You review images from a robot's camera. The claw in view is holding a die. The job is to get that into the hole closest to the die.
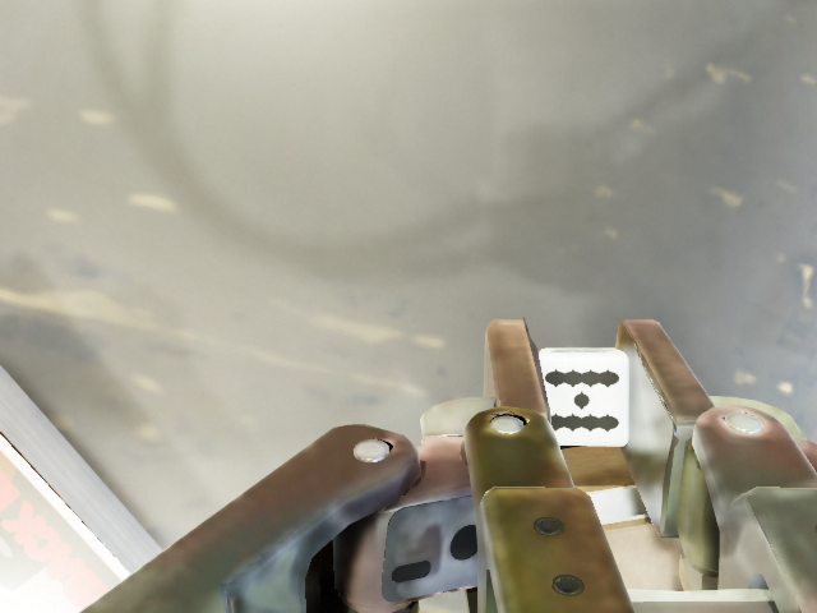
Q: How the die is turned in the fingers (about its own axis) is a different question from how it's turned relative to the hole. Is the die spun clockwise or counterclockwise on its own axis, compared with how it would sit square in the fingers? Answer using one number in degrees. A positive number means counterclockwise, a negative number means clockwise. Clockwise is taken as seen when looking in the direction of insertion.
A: -10
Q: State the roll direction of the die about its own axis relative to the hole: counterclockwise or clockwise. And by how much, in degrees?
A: 9 degrees clockwise
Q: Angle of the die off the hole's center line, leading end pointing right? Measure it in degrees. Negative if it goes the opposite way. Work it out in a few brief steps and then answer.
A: Leading end at (581, 439)
10 mm back along its center line: (581, 383)
If it were straight, that would be at (572, 383)
The difference has a component of 8.3 px right
At about 5.72 px/mm, that's 8.3 / 5.72 = 1.5 mm
Its tail end leans asin(1.5 / 10) = 9° that way, so its leading end points left
Answer: -9
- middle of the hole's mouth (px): (615, 504)
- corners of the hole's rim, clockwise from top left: (558, 499), (653, 485), (678, 509), (573, 525)
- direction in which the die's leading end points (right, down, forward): [0.01, 1.00, 0.02]
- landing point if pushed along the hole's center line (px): (592, 507)
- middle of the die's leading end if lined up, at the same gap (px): (604, 436)
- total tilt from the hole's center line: 9 degrees
